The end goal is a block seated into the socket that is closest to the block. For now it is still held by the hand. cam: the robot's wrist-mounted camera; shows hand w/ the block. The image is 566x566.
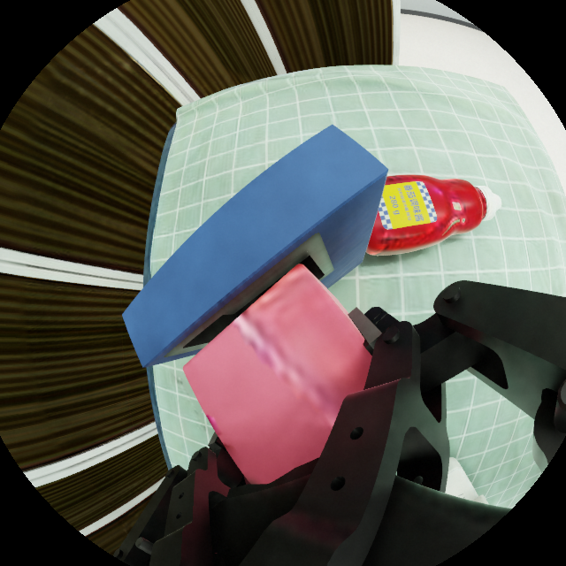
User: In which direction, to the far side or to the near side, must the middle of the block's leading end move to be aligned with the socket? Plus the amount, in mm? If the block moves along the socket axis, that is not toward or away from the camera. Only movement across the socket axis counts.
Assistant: Unclear from this view: somewhere between 0 mm and 12 mm to the far side. A closer look or another angle would help.
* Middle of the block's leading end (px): [269, 327]

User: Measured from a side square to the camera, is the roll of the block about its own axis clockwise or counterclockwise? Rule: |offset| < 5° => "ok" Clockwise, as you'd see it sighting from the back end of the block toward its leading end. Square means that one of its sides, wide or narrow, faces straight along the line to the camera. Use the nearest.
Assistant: Counterclockwise
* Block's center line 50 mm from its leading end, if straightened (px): [322, 403]

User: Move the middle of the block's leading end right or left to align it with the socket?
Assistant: Right

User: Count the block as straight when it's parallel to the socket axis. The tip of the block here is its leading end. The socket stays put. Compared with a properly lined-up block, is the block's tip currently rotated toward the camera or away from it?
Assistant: The tip is rotated 11° away from the camera.

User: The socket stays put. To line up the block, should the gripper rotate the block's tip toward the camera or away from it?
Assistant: Rotate the tip 11° toward the camera.
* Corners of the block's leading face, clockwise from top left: [179, 367], [298, 260], [333, 295], [255, 359]
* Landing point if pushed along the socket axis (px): [257, 309]
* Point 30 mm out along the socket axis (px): [295, 351]
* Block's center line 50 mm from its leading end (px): [325, 406]
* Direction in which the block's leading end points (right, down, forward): [-0.55, -0.72, 0.42]
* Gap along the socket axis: 12 mm
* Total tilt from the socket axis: 11°
